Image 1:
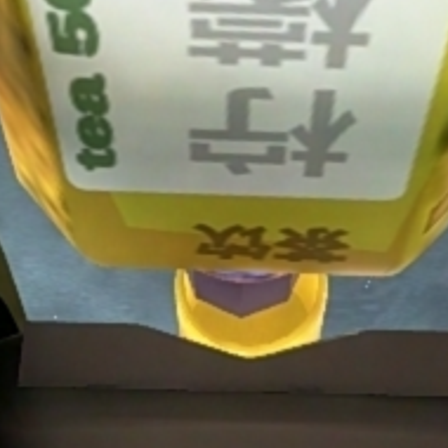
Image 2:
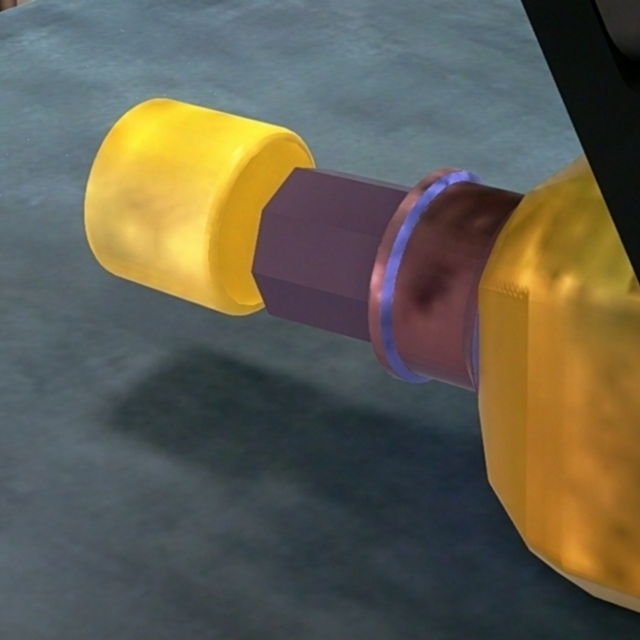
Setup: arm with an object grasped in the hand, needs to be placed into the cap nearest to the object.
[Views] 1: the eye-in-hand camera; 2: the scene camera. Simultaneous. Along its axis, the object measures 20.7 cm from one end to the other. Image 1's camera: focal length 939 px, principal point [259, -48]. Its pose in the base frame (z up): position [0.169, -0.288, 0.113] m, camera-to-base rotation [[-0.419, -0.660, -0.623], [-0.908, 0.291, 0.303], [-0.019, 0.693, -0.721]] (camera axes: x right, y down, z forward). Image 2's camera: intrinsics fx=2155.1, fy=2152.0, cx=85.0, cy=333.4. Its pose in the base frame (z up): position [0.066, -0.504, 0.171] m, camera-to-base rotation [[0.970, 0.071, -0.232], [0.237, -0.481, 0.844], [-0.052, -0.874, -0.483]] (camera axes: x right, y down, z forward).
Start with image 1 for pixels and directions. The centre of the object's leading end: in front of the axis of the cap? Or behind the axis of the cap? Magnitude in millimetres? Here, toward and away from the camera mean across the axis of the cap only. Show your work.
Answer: Image 1: leading end at [243, 255], cap at [251, 278]
Image 2: leading end at [298, 241], cap at [267, 223]
Let g be the gap along the axis, d the offset away from image 1's camera, and s the offset to the right in image 1
s ≈ -1.7 mm
In image 1 it looks 4.2 mm out along the axis: 0.45 g + 0.89 d + 0.01 s = 4.2
In image 2 it looks 5.2 mm out along the axis: 0.85 g + 0.27 d - 0.45 s = 5.2
Solving: g = 4.4 mm, d = 2.5 mm
Answer: 2.5 mm behind
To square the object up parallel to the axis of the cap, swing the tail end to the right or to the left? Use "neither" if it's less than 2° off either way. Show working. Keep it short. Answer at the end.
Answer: Leading end at [243, 255]
50 mm back along its center line: [250, 105]
If it were straight, that would be at [245, 94]
The difference has a component of 4.6 px to the right
At about 6.5 px/mm, that's 4.6 / 6.5 = 0.7 mm
Its tail end leans asin(0.7 / 50) = 1° that way, so its leading end points to the left
Answer: neither
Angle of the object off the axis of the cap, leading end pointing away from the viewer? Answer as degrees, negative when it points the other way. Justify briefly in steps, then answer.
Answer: If it were straight, the object would be seen about 28° from end-on
It's seen about 26° from end-on
Its tail end leans 28 - 26 = 2° toward the viewer, so its leading end points away from the viewer
Answer: +2
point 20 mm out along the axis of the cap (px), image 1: [253, 224]
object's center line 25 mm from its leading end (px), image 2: [439, 278]
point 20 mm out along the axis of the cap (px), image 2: [378, 257]
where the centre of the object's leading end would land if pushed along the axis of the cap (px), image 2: [274, 233]
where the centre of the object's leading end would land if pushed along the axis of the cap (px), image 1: [243, 266]
